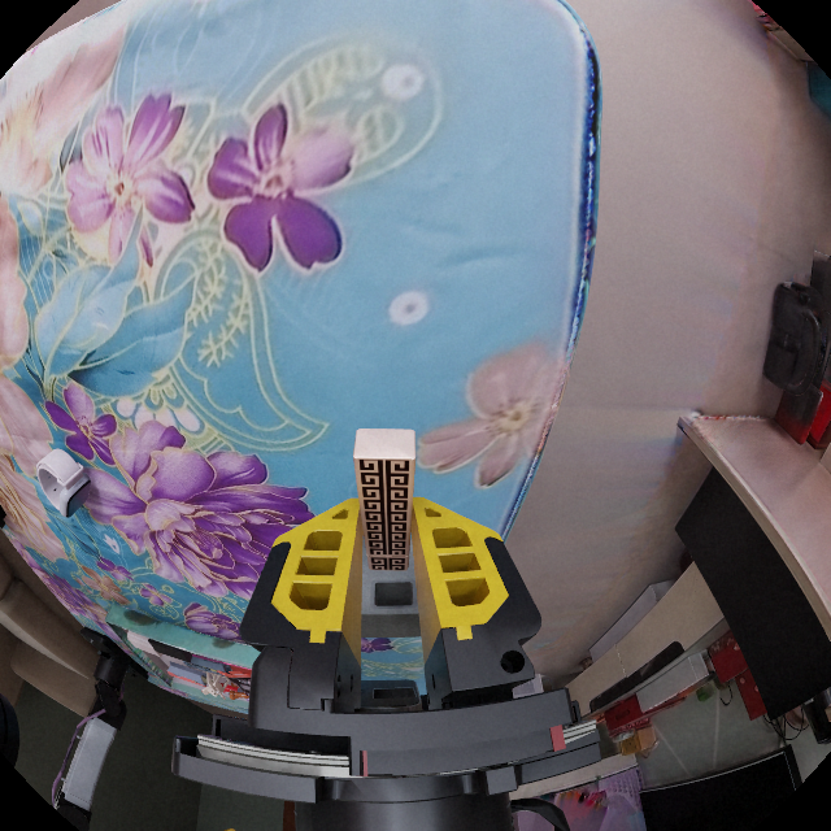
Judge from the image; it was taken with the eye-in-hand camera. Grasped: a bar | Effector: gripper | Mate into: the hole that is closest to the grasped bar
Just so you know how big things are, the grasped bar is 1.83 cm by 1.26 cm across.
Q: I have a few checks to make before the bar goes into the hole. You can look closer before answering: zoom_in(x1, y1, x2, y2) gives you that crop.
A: zoom_in(220, 380, 520, 680)
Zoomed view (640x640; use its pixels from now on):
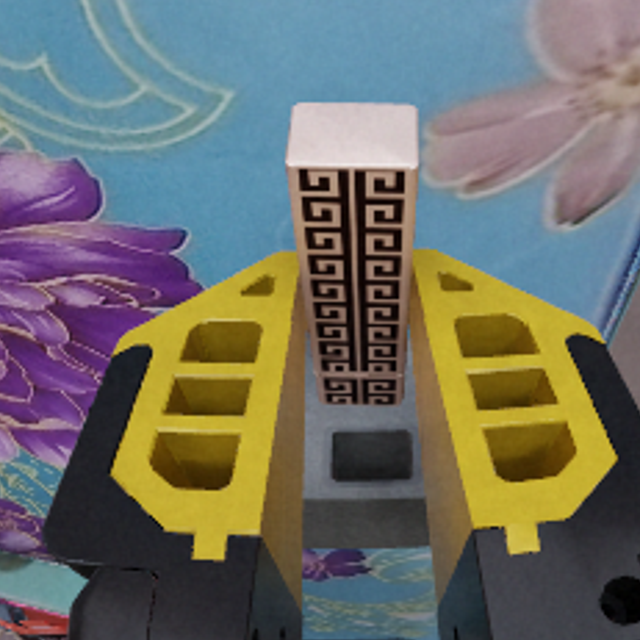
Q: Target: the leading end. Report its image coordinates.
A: (360, 382)
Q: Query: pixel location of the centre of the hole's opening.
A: (371, 455)
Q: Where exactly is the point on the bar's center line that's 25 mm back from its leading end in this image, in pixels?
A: (358, 327)
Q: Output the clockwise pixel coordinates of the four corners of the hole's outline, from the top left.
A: (331, 431), (411, 430), (413, 480), (330, 481)
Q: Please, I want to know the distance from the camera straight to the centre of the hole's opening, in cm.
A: 21.9 cm
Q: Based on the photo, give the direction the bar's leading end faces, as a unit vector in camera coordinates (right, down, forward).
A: [-0.04, 0.74, 0.67]
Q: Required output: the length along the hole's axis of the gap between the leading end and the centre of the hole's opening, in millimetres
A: 45
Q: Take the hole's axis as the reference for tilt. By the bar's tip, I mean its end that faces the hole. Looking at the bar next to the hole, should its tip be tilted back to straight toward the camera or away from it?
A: Its tip should be tilted back toward the camera.
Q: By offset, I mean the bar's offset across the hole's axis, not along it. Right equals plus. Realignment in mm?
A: 2 mm
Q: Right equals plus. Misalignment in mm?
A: -2 mm
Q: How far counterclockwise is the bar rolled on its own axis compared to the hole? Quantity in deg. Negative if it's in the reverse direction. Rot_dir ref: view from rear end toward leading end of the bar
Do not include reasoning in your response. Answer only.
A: -1.5
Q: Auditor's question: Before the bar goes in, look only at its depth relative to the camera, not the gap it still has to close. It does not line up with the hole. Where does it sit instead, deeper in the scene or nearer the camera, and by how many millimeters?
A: Nearer the camera, 7 mm
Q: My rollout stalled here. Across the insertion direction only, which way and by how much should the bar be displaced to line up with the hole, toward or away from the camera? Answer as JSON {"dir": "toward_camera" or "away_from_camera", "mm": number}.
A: {"dir": "away_from_camera", "mm": 7}
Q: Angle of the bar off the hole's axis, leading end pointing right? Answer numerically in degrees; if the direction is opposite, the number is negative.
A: -0.4
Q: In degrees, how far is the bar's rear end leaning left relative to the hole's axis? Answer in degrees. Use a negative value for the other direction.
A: -0.4
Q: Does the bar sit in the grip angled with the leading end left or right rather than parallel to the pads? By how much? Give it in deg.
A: 0.3 deg right
